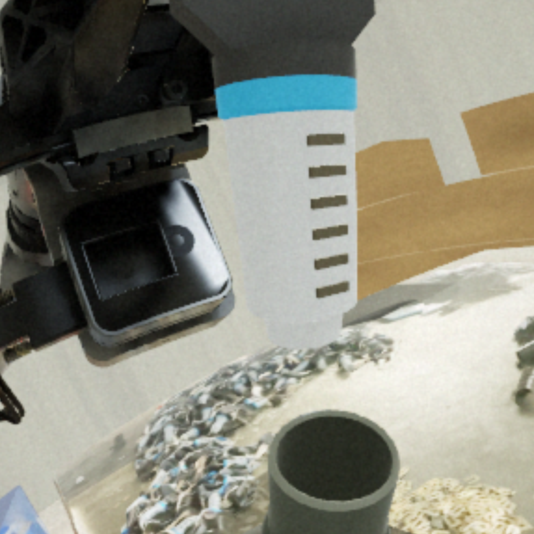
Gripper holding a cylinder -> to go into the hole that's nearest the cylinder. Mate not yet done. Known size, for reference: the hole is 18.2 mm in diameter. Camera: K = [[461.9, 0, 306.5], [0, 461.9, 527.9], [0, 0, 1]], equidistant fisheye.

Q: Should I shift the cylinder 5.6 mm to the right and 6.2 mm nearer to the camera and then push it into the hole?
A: Not yet. Tilt the cylinder's rear end 5 degrees to the right and 7 degrees nearer to the camera, pivoting on its leading end. Then make that move, and slide it straight in.

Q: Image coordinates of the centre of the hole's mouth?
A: [334, 452]

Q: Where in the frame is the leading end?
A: [304, 332]

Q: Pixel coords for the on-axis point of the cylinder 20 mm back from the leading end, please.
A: [294, 191]

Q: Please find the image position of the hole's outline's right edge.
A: [393, 457]

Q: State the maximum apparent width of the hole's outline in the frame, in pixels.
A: 119

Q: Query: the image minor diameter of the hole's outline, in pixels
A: 86

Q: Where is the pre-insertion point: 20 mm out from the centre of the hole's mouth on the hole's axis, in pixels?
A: [346, 345]

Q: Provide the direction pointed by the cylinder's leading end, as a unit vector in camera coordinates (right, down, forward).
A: [0.06, 0.65, 0.76]

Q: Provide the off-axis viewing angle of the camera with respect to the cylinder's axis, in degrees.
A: 65

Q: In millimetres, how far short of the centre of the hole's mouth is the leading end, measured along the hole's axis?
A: 17.6 mm

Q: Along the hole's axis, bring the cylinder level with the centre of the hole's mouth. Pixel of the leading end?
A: [301, 422]

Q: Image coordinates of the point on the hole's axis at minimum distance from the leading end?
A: [344, 361]
